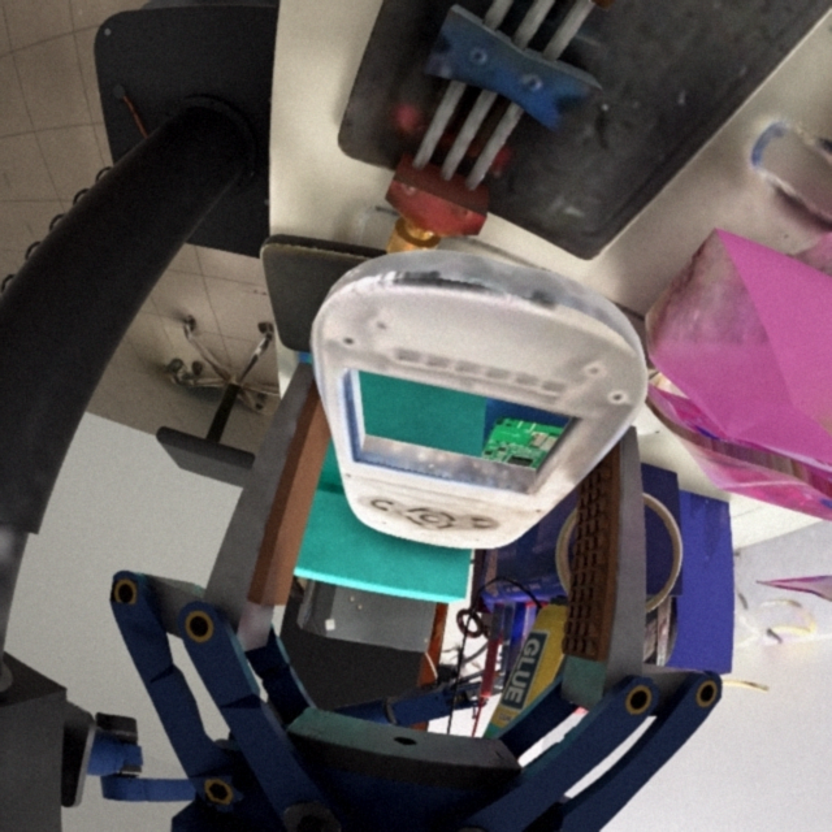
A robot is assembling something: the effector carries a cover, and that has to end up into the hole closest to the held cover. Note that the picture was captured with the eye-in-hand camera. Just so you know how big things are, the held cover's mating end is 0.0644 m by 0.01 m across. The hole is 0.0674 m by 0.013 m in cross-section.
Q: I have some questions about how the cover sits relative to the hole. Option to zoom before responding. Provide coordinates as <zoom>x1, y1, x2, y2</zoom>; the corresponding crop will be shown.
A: <zoom>220, 200, 690, 670</zoom>
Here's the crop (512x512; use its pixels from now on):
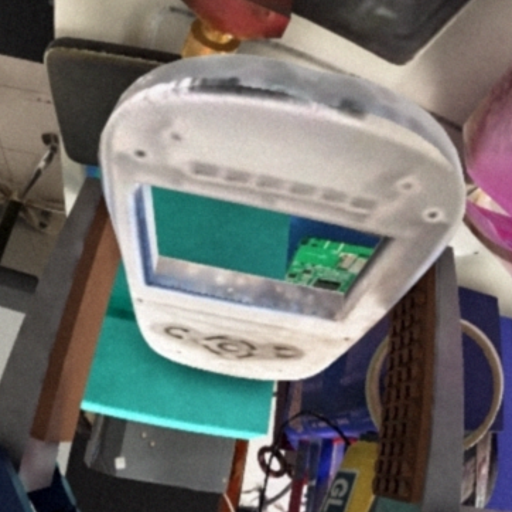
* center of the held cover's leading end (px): (229, 364)
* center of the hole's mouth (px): (164, 311)
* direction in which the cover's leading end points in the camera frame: [-0.07, 0.55, 0.83]
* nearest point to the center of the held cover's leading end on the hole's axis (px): (163, 308)
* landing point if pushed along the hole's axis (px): (228, 366)

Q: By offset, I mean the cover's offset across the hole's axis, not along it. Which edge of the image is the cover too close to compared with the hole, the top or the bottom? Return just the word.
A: bottom

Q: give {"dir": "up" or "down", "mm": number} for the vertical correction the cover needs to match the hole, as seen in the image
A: {"dir": "up", "mm": 22.0}

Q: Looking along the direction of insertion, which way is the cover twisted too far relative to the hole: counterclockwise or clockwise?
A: clockwise

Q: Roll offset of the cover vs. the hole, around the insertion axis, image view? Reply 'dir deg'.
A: cw 2

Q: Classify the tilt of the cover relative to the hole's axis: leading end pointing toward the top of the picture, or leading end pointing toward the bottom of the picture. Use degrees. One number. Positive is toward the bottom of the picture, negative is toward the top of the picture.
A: +6

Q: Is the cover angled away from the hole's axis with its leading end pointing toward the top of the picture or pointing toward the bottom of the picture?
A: down
